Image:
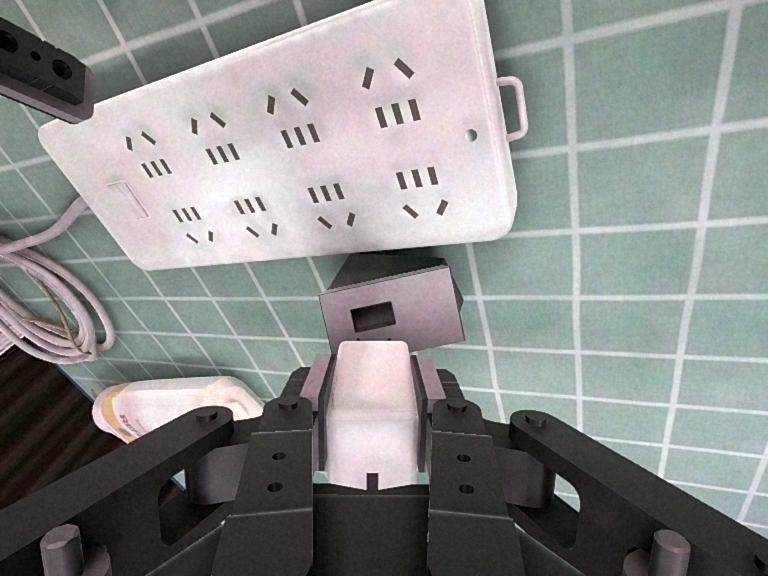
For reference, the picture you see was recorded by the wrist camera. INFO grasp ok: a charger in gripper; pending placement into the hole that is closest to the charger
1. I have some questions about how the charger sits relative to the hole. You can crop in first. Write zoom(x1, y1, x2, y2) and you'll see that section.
zoom(280, 270, 430, 420)
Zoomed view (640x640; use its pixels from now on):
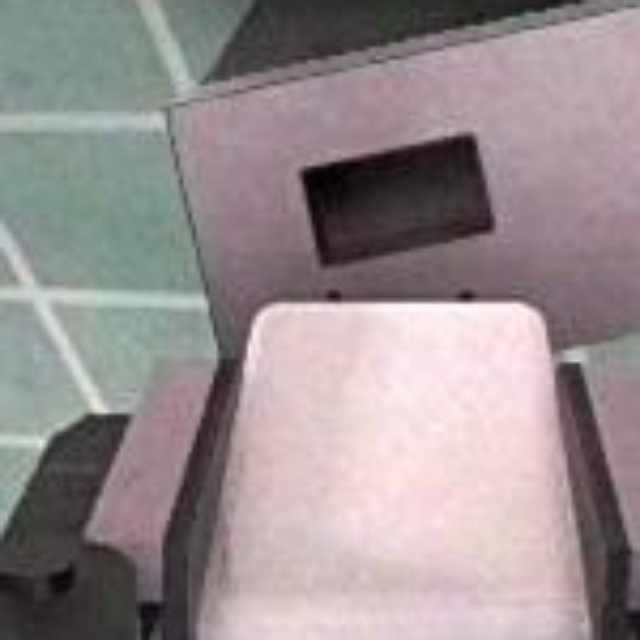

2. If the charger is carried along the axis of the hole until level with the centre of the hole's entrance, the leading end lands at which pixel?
(402, 299)

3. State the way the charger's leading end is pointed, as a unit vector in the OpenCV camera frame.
[-0.02, -0.29, 0.96]

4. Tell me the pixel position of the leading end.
(400, 319)

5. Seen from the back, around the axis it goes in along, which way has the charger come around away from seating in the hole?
Clockwise

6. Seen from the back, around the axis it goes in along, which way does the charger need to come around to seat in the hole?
Counterclockwise

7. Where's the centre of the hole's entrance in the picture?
(397, 200)

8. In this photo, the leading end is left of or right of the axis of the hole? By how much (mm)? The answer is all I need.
right, 0.5 mm

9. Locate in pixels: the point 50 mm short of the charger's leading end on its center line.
(396, 606)

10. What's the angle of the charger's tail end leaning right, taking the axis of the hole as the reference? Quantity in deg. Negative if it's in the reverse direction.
1

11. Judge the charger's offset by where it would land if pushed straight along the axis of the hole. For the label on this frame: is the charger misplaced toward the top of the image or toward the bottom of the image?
Bottom

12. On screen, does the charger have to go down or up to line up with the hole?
Up

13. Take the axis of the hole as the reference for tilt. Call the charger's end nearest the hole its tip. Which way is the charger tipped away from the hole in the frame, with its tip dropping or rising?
rising

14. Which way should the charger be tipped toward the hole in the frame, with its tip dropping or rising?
dropping

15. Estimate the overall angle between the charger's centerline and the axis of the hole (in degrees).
13°
